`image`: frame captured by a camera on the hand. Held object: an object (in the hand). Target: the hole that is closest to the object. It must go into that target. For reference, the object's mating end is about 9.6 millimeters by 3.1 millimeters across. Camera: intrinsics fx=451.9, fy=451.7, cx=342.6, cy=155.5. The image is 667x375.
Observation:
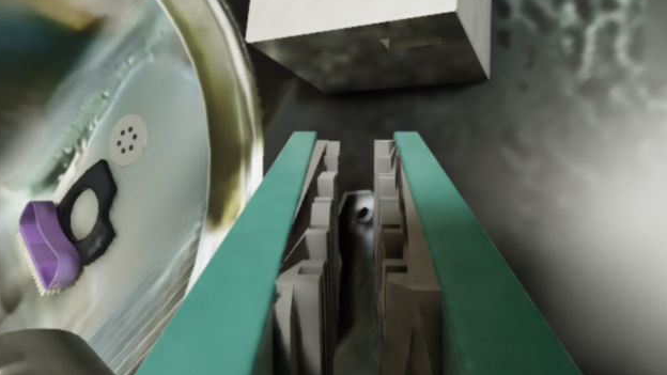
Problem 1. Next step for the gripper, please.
Tilt the object's rear end 13.9 degrees nearer to the camera, pivoting on its leading end. Roll it 37.9 degrees anticlockwise, as seen from its rear end. Shift the object 7 mm to the right and 2 mm further from the camera. Then guide it straight in.
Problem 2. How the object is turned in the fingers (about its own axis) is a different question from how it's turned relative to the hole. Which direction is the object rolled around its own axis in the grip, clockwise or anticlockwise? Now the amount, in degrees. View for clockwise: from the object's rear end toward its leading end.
11.8 degrees clockwise
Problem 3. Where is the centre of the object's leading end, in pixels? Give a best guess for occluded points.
(363, 190)
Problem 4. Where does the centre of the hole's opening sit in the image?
(411, 41)
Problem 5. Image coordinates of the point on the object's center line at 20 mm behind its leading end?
(356, 298)
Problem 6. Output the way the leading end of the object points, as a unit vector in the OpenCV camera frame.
[0.07, -1.00, -0.07]
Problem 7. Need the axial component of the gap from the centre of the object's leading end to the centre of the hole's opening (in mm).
30
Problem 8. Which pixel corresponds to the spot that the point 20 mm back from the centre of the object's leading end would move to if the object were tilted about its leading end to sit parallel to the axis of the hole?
(355, 305)
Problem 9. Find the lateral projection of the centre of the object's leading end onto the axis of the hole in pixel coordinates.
(403, 194)
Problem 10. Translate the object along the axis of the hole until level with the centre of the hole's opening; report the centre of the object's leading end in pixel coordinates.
(374, 34)
